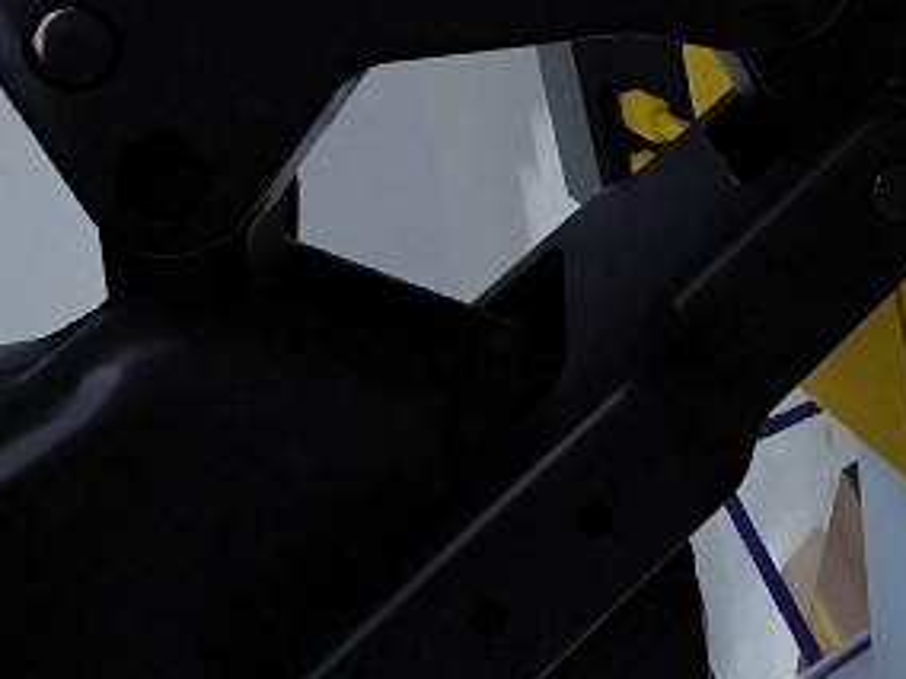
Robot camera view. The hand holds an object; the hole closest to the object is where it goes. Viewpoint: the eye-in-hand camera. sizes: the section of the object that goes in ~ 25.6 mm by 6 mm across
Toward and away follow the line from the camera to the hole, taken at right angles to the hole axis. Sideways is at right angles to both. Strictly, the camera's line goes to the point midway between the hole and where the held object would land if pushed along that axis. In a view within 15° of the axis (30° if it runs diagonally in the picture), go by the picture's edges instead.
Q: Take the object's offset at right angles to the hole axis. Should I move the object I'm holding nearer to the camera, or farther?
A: I should move it farther.

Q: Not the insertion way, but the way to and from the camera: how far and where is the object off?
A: 3.0 mm too close to the camera

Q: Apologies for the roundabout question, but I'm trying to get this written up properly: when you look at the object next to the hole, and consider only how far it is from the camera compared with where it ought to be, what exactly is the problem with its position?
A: It's too close to the camera
